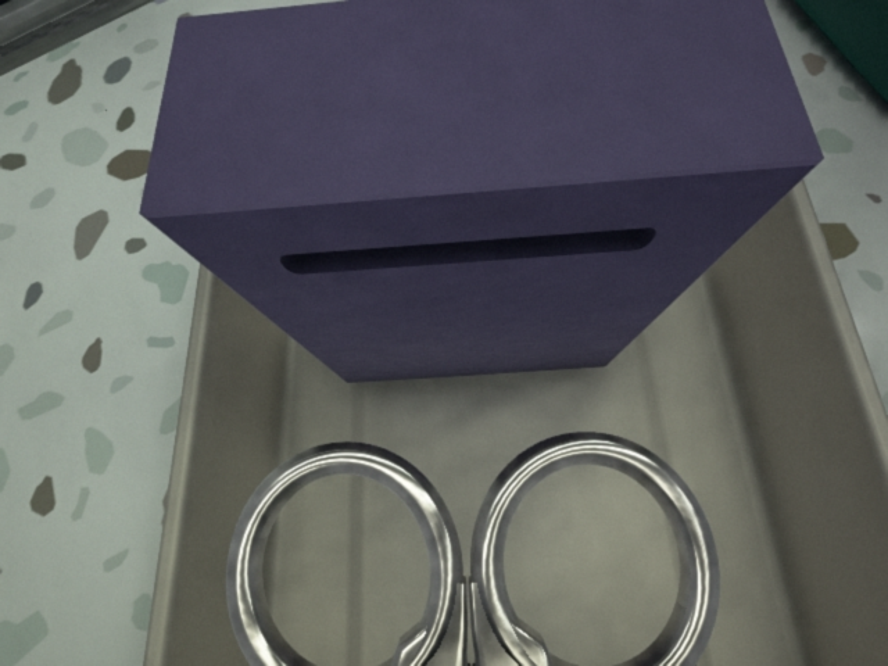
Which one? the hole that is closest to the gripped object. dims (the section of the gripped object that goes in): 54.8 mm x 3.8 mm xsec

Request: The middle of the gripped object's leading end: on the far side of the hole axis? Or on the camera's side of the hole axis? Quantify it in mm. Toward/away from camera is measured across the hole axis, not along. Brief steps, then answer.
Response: Leading end at (461, 436), hole at (464, 252)
Gap along the axis ≈ 28.9 mm
Pushed straight in, it lands at (449, 225)
Its miss has a component of 27.7 px towards the camera
Scale that way ≈ 3.48 px/mm
Offset = 27.7 / 3.48 = 8.0 mm
So: 8.0 mm to the camera's side
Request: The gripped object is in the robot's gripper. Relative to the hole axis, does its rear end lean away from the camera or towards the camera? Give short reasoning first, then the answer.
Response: If it were straight, the gripped object would be seen about 84° from end-on
It's seen about 90° from end-on
Its rear end leans 90 - 84 = 6° away from the camera, so its leading end points towards the camera
So: Away
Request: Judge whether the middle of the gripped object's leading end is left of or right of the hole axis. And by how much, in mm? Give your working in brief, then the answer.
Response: Leading end at (461, 436), hole at (464, 252)
Gap along the axis ≈ 28.9 mm
Pushed straight in, it lands at (449, 225)
Its miss has a component of 13.2 px left
Scale that way ≈ 6.78 px/mm
Offset = 13.2 / 6.78 = 1.9 mm
So: 1.9 mm left
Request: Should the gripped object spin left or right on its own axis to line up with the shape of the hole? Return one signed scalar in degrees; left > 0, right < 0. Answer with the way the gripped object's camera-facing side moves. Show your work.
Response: Across its leading end, its midline runs from (298, 442) to (629, 429)
Matched to the hole, that would run from (298, 442) to (630, 429)
So it's rolled about 1° right
So: 1
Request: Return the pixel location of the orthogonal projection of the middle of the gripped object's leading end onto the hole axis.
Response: (477, 442)
